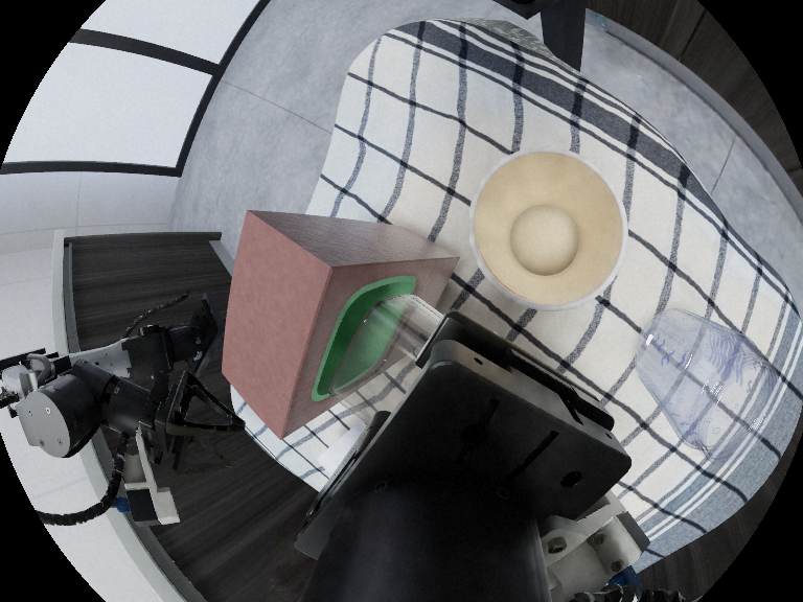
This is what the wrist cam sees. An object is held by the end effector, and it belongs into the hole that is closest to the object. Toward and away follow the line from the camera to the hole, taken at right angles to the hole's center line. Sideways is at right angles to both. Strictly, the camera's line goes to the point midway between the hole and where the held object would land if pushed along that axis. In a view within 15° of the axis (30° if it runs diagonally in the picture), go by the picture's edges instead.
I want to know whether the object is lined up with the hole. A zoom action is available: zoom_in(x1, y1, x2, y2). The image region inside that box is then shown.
zoom_in(240, 240, 430, 430)
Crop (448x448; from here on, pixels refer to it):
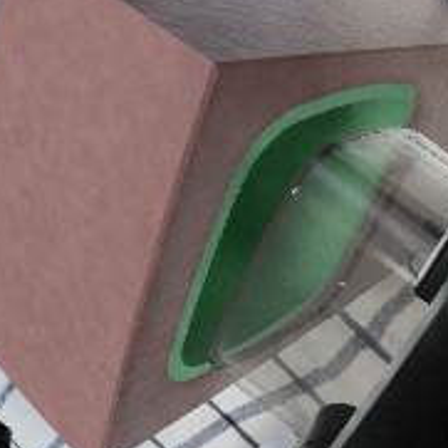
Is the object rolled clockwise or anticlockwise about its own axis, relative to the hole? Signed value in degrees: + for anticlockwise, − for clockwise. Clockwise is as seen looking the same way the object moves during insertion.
-7
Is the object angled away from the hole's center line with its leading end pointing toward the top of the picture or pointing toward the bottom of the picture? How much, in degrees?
1 deg up
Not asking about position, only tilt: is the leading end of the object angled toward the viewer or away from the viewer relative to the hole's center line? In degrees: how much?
0 deg
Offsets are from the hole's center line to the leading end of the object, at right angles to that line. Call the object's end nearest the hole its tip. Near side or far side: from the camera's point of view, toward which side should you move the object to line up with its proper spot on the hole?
Near side
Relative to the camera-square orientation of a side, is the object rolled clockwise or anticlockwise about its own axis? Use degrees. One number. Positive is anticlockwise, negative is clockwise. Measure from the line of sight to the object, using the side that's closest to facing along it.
26
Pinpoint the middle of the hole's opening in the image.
[301, 230]
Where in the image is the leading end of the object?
[319, 244]
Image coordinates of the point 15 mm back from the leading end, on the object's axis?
[368, 280]
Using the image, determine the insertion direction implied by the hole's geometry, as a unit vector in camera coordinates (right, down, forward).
[-0.80, -0.51, 0.32]
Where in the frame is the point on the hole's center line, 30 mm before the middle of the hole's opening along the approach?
[405, 305]
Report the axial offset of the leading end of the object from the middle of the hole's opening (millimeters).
3.2
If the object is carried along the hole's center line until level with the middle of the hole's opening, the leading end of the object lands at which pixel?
[309, 236]
